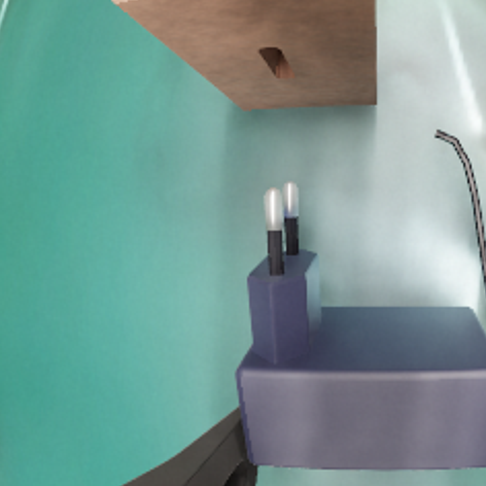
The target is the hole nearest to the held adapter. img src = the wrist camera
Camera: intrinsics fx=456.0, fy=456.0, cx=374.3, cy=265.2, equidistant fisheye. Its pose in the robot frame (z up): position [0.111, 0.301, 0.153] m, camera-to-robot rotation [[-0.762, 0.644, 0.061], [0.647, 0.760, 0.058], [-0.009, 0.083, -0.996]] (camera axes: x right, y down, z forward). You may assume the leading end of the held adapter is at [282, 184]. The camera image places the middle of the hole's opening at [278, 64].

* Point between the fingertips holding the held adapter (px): [372, 419]
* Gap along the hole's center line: 0.0314 m
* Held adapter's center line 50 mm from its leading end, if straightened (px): [288, 390]
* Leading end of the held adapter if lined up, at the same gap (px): [275, 186]
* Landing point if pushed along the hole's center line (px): [284, 58]
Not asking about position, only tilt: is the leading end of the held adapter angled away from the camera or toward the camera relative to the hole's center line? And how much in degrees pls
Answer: Toward, 10°
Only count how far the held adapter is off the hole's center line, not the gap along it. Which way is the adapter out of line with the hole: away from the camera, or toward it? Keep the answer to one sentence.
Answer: It is out of line toward the camera.
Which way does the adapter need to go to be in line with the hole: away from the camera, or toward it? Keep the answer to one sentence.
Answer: It needs to go away from the camera.
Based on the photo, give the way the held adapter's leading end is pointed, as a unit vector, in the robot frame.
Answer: [-0.64, -0.75, 0.18]
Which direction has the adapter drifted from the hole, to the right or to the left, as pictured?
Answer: It has drifted to the right.
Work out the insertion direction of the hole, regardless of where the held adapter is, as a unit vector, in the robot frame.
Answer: [-0.64, -0.77, 0.00]
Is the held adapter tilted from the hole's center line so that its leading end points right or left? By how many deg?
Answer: Left, 2°
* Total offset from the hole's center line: 0.0048 m
